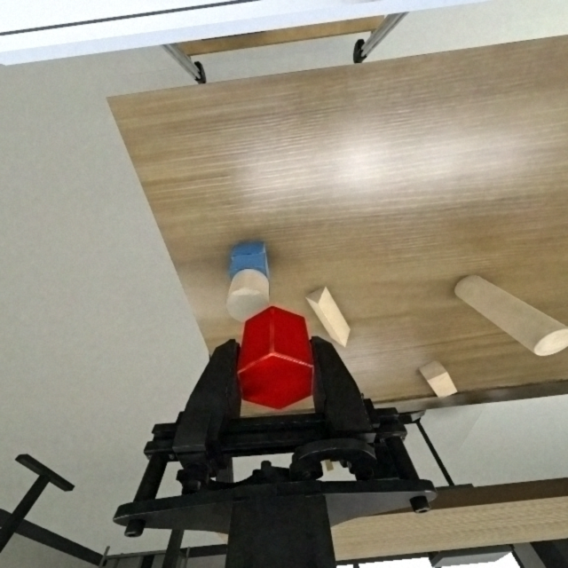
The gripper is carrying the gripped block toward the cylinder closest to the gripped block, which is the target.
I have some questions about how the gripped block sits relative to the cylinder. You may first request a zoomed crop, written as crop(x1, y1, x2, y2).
crop(160, 250, 330, 420)
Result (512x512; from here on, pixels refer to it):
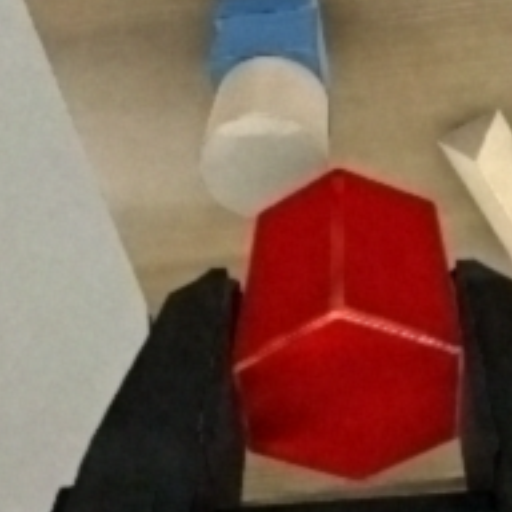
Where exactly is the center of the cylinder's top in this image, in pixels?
[262, 169]
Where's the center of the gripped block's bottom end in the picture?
[348, 246]
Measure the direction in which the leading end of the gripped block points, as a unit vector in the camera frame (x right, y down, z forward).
[-0.04, -0.46, 0.89]
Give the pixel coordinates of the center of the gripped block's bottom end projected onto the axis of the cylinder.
[255, 208]
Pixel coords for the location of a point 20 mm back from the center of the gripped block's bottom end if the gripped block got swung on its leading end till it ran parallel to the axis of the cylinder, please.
[349, 318]
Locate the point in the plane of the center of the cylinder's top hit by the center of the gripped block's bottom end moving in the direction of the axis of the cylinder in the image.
[347, 206]
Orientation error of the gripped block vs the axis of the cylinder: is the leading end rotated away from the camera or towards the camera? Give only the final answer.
away
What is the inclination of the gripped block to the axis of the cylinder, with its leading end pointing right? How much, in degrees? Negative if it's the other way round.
0.7
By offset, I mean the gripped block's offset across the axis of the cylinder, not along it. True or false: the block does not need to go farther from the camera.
True
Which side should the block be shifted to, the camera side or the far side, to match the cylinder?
The camera side, 9 mm.
